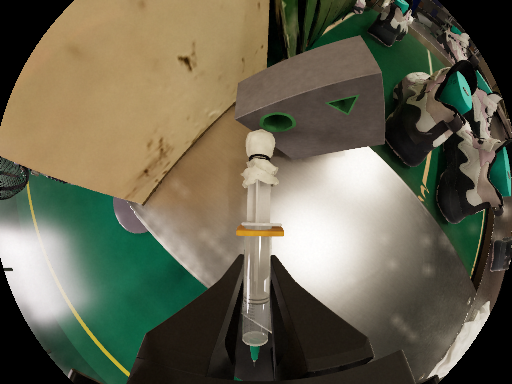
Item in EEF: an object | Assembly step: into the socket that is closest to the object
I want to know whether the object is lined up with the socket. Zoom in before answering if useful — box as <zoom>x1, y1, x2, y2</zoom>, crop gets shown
<zoom>170, 70, 350, 250</zoom>
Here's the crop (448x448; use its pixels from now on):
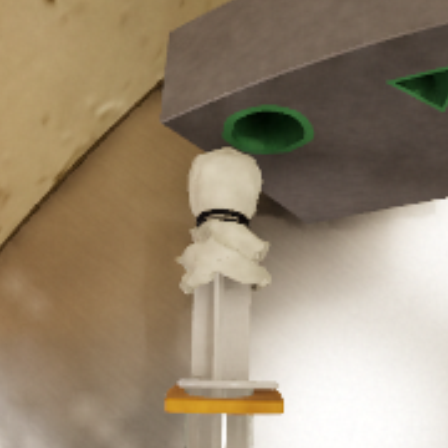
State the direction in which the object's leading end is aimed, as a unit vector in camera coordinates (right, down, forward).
[0.02, -0.98, 0.20]
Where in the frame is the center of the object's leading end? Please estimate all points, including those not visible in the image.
(225, 156)
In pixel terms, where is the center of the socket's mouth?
(268, 132)
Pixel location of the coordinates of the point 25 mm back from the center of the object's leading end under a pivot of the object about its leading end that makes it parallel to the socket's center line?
(224, 243)
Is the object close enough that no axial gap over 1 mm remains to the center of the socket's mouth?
No
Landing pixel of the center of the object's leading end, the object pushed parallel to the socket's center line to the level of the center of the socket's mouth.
(226, 132)
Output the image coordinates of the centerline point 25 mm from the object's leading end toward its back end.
(224, 243)
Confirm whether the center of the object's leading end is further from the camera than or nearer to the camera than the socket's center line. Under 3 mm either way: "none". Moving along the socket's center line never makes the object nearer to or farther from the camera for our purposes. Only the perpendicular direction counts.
none
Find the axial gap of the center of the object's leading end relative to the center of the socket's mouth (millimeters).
7.9
